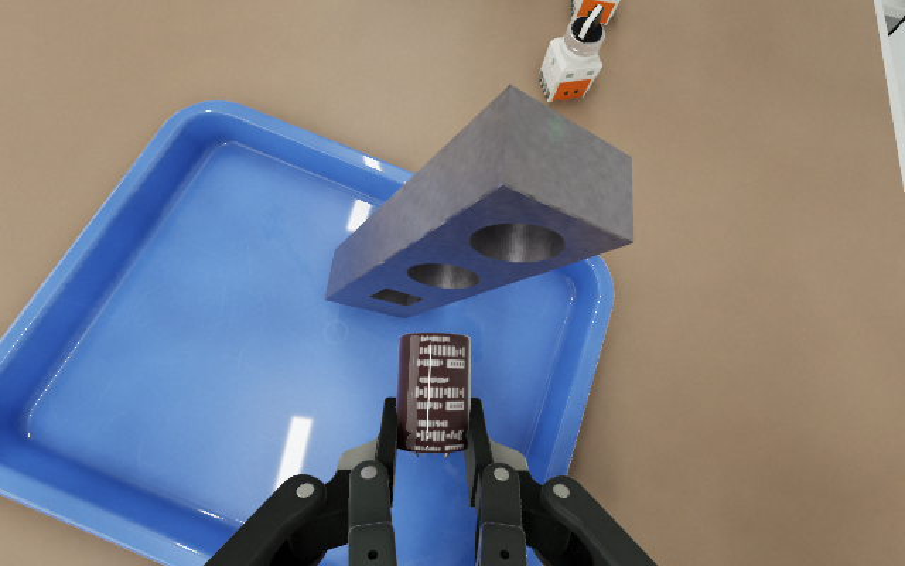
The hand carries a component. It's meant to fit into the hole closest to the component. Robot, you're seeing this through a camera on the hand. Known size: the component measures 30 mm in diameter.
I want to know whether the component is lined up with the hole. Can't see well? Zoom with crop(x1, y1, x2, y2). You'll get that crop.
crop(240, 140, 630, 530)
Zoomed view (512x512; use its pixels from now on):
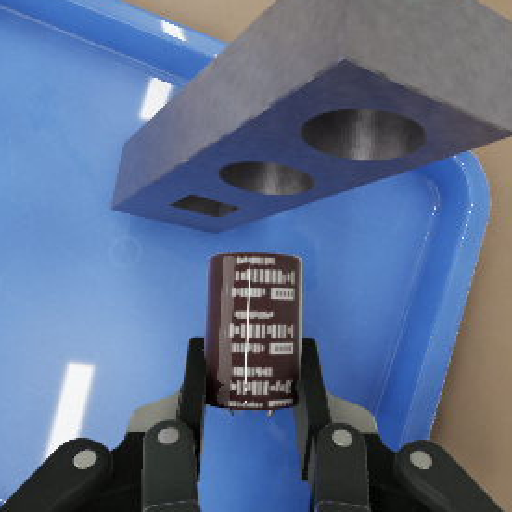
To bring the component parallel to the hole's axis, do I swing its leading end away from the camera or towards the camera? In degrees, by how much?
away, 5°
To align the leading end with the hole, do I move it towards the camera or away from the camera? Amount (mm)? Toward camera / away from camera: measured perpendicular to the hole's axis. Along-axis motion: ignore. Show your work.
Leading end at (255, 256), hole at (266, 179)
Gap along the axis ≈ 30.7 mm
Pushed straight in, it lands at (266, 166)
Its miss has a component of 12.5 px towards the camera
Scale that way ≈ 0.95 px/mm
Offset = 12.5 / 0.95 = 13.2 mm
Answer: away, 13.2 mm
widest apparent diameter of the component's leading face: 93 px
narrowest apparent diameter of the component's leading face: 9 px
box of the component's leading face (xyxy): [208, 251, 302, 261]
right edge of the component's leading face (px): (302, 257)
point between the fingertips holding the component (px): (251, 358)
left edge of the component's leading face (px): (208, 255)
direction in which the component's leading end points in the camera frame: [0.02, -0.98, 0.22]
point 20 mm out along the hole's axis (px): (260, 233)
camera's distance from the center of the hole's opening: 20.0 cm
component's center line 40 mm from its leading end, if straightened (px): (239, 389)
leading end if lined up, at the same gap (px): (256, 264)
